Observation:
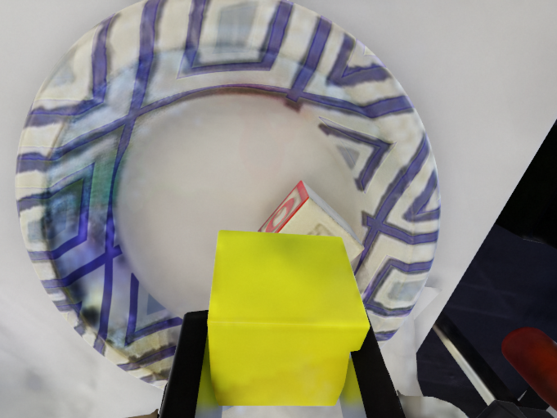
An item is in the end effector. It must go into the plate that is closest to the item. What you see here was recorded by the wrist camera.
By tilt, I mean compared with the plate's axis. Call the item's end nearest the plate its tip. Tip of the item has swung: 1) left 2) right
1
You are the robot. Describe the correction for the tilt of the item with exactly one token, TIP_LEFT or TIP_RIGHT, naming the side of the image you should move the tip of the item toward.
TIP_RIGHT
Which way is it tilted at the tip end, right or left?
left
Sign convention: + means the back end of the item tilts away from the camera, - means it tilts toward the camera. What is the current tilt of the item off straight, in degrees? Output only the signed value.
+14
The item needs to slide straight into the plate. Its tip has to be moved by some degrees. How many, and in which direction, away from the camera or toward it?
14 degrees, away from the camera.
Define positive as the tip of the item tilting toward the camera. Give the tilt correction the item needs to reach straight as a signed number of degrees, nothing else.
-14
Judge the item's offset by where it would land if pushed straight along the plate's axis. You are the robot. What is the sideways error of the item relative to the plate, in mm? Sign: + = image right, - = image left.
+12 mm
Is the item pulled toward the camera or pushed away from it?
pulled
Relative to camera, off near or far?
Near
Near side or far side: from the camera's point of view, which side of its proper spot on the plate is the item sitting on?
Near side
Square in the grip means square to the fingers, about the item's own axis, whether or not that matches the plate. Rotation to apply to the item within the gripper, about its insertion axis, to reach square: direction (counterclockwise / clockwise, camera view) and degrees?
counterclockwise, 8°
